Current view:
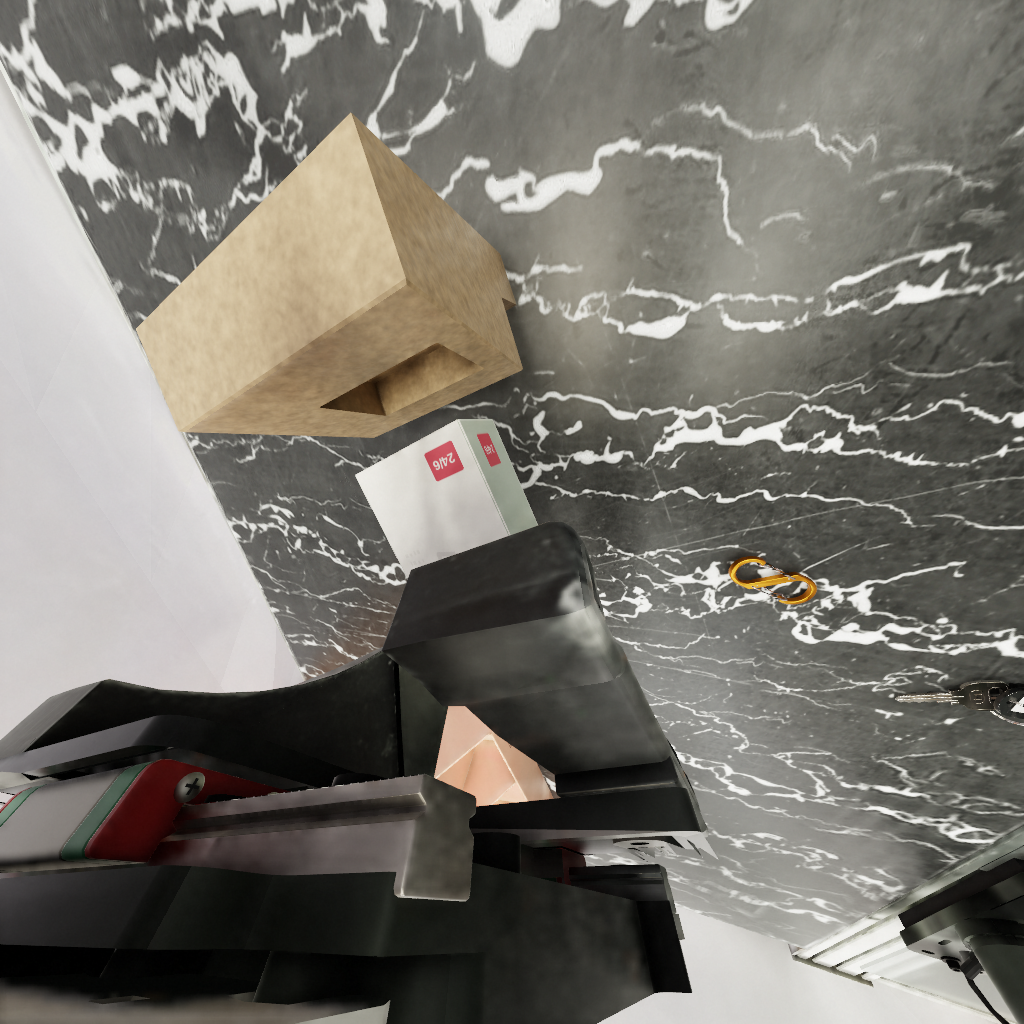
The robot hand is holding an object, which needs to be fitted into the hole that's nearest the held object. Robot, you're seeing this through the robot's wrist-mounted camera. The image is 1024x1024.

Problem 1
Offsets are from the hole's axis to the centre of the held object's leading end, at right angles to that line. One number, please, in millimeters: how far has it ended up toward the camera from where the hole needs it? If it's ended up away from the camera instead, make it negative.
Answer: -10.8 mm
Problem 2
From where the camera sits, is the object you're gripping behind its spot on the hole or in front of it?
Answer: Behind
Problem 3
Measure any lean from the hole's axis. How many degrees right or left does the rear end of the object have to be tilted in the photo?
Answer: 6.6° left.
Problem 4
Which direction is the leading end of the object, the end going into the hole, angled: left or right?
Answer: left
